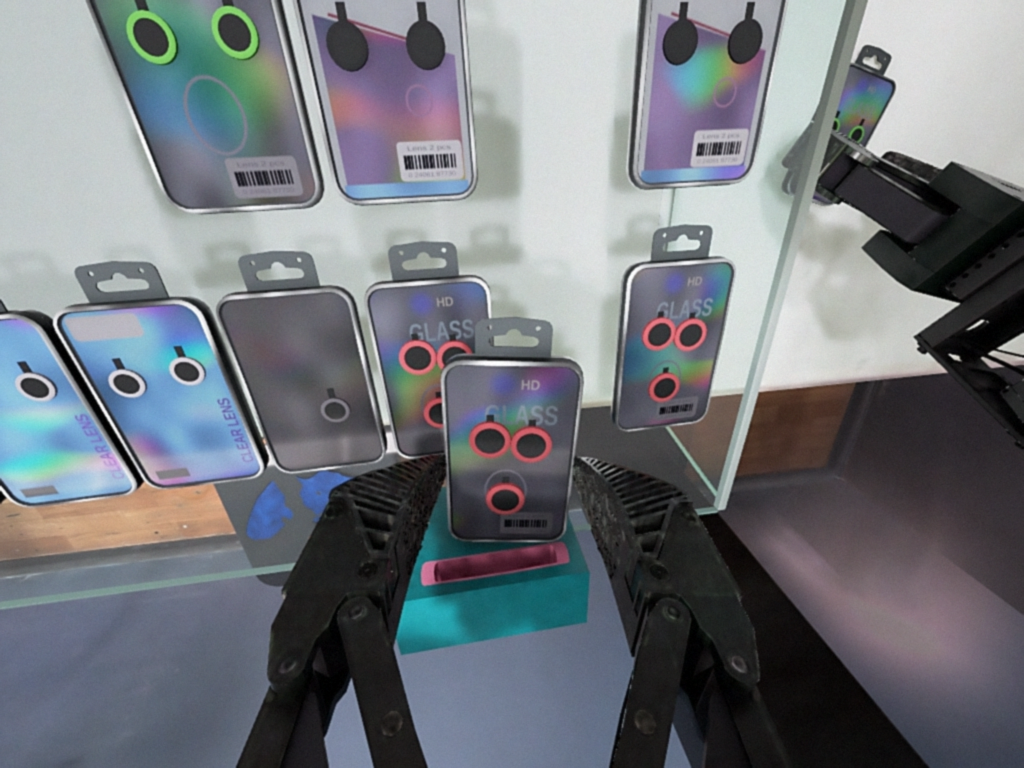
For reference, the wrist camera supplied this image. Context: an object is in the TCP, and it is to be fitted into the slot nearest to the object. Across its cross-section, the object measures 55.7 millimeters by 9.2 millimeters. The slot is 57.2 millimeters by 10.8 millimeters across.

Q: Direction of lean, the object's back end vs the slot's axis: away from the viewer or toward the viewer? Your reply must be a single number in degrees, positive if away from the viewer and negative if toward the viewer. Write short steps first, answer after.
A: If it were straight, the object would be seen about 42° from end-on
It's seen about 43° from end-on
Its back end leans 43 - 42 = 1° away from the viewer, so its leading end points toward the viewer
Answer: 1

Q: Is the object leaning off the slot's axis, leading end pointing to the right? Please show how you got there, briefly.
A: Leading end at (507, 536)
50 mm back along its center line: (510, 450)
If it were straight, that would be at (500, 451)
The difference has a component of 9.3 px to the right
At about 2.35 px/mm, that's 9.3 / 2.35 = 4.0 mm
Its back end leans asin(4.0 / 50) = 5° that way, so its leading end points to the left
Answer: no

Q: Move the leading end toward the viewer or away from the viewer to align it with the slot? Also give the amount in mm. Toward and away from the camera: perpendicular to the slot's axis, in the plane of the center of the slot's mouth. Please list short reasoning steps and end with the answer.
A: Leading end at (507, 536), slot at (496, 563)
Gap along the axis ≈ 5.4 mm
Pushed straight in, it lands at (507, 544)
Its miss has a component of 17.4 px away from the viewer
Scale that way ≈ 1.74 px/mm
Offset = 17.4 / 1.74 = 10.0 mm
Answer: 10.0 mm toward

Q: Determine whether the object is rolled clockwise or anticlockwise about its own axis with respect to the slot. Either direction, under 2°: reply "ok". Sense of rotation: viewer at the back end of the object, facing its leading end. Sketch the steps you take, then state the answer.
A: Across its leading end, its midline runs from (458, 535) to (555, 536)
Matched to the slot, that would run from (457, 540) to (554, 532)
So it's rolled about 7° clockwise
Answer: clockwise
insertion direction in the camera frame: [0.05, 0.89, 0.46]
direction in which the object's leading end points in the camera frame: [-0.03, 0.90, 0.43]
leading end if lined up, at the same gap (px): (495, 554)
